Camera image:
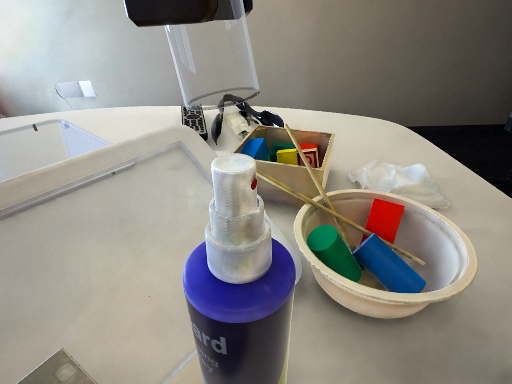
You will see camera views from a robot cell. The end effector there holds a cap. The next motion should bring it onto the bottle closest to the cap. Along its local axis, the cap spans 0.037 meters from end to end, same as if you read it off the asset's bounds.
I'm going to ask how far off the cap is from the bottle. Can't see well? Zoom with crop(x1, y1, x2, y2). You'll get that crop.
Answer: crop(30, 0, 300, 270)
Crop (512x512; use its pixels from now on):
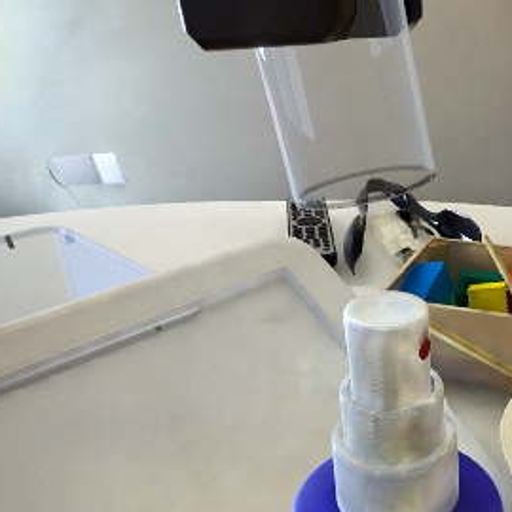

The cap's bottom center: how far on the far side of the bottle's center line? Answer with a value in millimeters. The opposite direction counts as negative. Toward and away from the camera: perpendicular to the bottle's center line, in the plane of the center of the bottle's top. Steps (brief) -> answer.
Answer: Bottom at (365, 187), bottle at (386, 307)
Gap along the axis ≈ 23.1 mm
Pushed straight on, it lands at (373, 316)
Its miss has a component of 8.4 px towards the camera
Scale that way ≈ 2.45 px/mm
Offset = 8.4 / 2.45 = 3.4 mm
=> -3.4

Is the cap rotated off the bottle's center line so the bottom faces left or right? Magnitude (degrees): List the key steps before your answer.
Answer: Bottom at (365, 187)
20 mm back along its center line: (334, 47)
If it were straight, that would be at (356, 45)
The difference has a component of 23.0 px left
At about 7.05 px/mm, that's 23.0 / 7.05 = 3.3 mm
Its rear end leans asin(3.3 / 20) = 9° that way, so its bottom points right
=> right, 9°

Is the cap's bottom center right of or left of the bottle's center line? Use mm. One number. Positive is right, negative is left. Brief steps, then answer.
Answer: Bottom at (365, 187), bottle at (386, 307)
Gap along the axis ≈ 23.1 mm
Pushed straight on, it lands at (373, 316)
Its miss has a component of 12.8 px left
Scale that way ≈ 5.42 px/mm
Offset = 12.8 / 5.42 = 2.4 mm
=> -2.4
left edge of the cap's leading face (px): (295, 201)
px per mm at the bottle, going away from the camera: 2.4
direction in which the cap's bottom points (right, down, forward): [0.17, 0.86, 0.49]
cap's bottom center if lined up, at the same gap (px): (379, 181)
